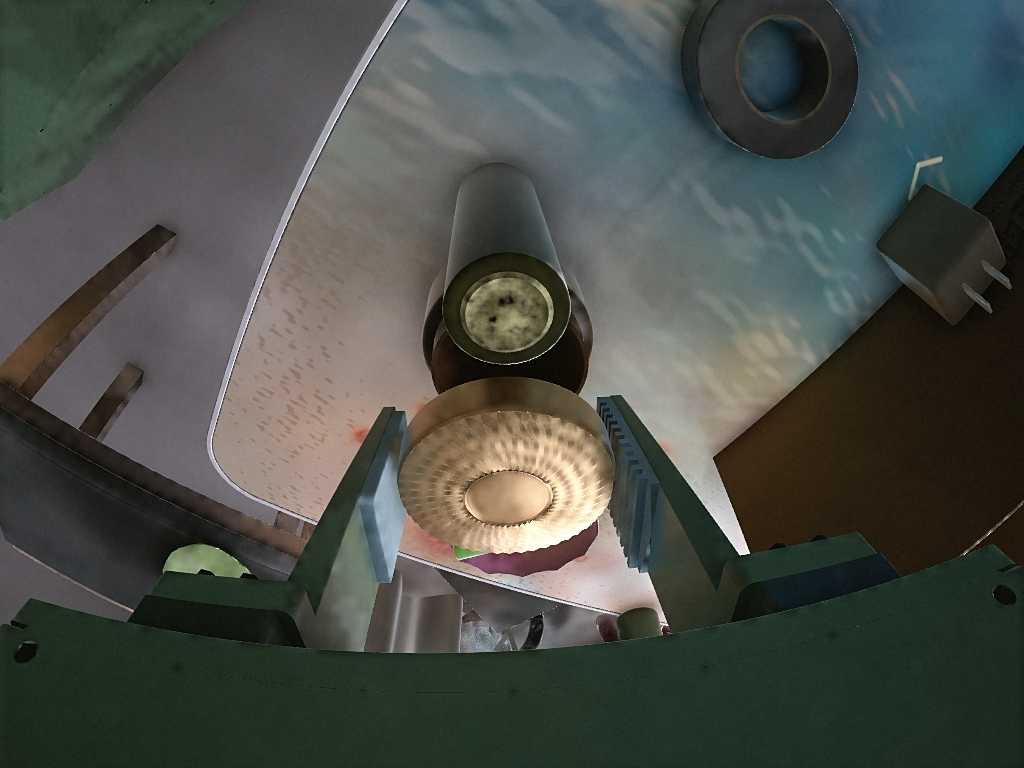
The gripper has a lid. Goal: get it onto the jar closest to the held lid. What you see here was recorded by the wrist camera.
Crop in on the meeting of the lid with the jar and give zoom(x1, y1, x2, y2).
zoom(320, 170, 700, 550)
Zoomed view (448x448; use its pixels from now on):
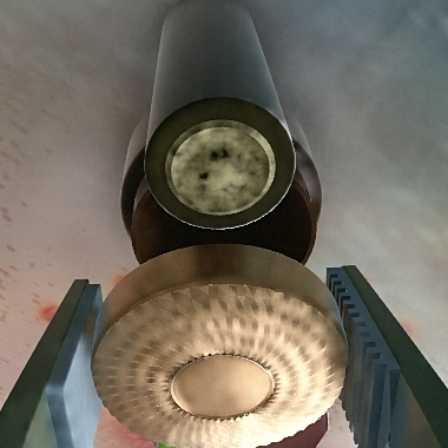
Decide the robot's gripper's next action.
Move the lid 0.0031 m to the right and 0.0081 m toward the viewer. Then push it straight on.
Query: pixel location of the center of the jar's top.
[224, 237]
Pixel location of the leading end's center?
[218, 340]
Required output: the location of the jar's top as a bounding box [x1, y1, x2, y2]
[131, 155, 316, 306]
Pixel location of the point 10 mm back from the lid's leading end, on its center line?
[220, 375]
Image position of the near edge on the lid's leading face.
[210, 242]
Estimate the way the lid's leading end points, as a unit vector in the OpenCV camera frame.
[-0.05, -0.61, 0.79]
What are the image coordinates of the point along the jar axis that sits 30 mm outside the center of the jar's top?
[231, 322]
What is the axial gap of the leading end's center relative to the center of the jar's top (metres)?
0.0275 m
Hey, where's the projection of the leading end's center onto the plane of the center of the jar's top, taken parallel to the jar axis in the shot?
[214, 263]
